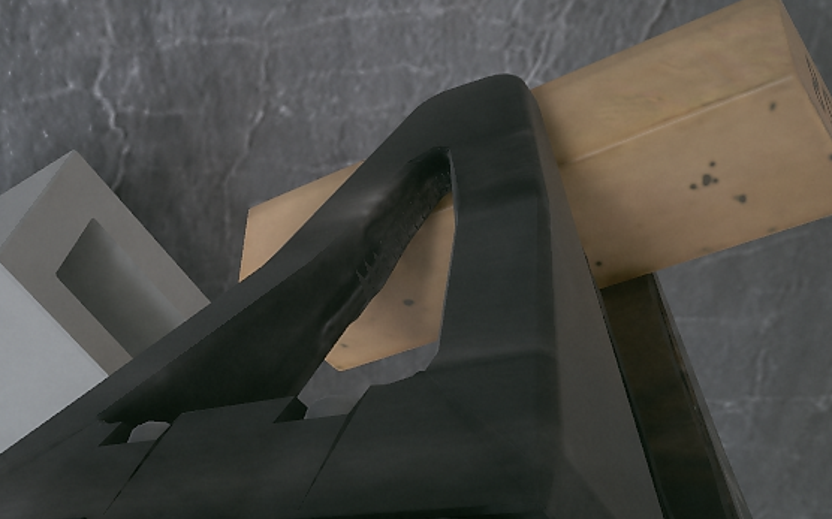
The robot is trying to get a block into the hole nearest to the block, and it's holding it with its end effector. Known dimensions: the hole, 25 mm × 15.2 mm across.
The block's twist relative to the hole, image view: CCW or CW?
CCW
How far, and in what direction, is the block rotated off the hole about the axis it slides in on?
17.4 degrees counterclockwise
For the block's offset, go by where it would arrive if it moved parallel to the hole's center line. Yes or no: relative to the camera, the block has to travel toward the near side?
Yes
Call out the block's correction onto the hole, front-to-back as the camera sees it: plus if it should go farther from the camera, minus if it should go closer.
-3 mm
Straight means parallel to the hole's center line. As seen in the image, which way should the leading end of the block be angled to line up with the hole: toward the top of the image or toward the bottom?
bottom
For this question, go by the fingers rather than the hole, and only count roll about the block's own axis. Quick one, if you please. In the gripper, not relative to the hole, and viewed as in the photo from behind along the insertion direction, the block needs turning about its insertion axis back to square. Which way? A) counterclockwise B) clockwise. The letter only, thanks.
B
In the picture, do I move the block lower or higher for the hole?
Move it higher in the picture.
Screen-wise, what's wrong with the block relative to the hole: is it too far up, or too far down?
It's too far down on the screen.
